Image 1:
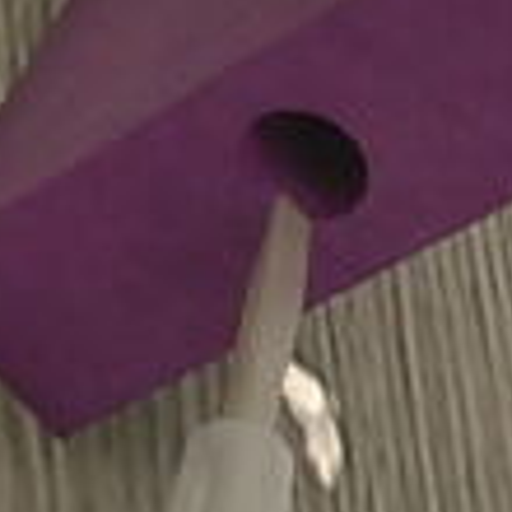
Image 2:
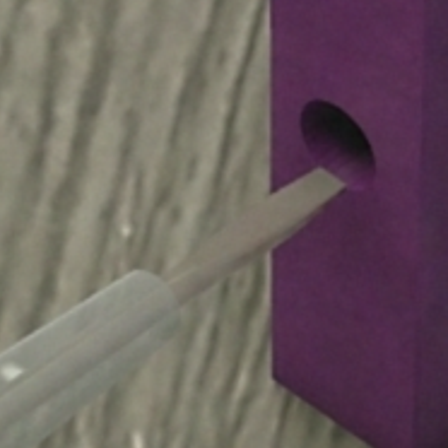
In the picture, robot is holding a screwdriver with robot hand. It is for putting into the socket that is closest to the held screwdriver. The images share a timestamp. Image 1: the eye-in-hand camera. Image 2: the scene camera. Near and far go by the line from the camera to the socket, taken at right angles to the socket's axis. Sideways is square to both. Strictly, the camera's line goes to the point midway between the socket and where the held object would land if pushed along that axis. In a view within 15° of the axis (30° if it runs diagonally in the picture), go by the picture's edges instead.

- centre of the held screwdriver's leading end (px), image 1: [294, 210]
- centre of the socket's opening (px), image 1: [303, 165]
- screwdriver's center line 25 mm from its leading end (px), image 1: [235, 477]
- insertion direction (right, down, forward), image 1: [0.33, -0.63, 0.71]
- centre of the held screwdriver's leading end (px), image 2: [333, 178]
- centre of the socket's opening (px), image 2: [337, 145]
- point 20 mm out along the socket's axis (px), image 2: [164, 268]
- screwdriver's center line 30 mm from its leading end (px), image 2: [97, 343]
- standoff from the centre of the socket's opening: 2.1 mm
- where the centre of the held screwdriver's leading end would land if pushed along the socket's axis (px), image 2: [351, 165]
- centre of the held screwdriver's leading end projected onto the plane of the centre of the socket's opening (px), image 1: [304, 190]
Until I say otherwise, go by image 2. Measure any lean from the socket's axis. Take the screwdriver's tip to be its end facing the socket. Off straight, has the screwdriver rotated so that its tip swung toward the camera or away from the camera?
Away from the camera
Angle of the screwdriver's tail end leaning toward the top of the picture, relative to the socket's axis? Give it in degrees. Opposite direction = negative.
0
